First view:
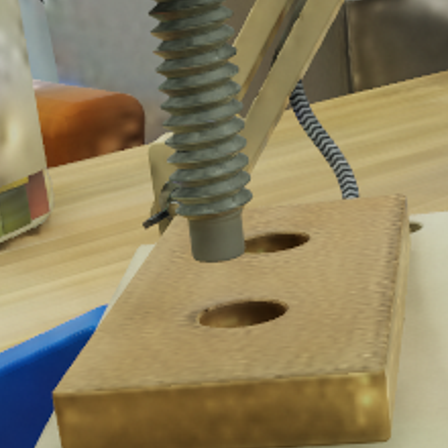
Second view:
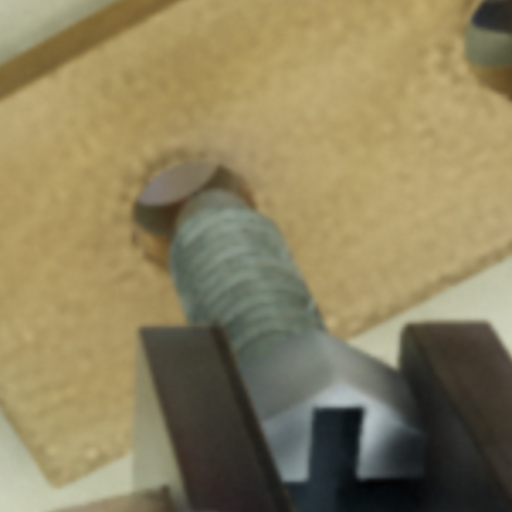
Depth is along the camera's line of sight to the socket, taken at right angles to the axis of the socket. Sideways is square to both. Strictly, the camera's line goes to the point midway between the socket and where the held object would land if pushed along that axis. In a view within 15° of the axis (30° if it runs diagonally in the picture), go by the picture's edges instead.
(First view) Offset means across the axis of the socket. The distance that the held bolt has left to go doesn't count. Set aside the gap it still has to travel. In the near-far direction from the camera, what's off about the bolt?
It's too far from the camera.
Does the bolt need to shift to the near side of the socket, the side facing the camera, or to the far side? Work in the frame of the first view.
near
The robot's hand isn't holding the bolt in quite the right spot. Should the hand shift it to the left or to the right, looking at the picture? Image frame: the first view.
It should shift it to the right.
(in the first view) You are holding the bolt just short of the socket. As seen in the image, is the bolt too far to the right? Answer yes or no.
No
